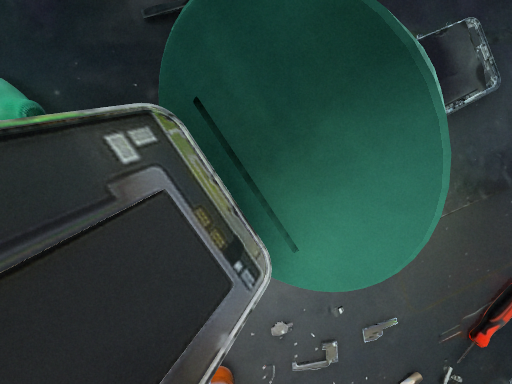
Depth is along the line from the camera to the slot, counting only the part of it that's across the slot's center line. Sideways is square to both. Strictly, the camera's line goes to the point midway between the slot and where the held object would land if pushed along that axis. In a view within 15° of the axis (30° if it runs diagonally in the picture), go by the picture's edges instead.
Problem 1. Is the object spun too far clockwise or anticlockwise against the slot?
clockwise

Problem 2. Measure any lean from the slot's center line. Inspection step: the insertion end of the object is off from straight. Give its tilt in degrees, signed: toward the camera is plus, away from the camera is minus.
-6°
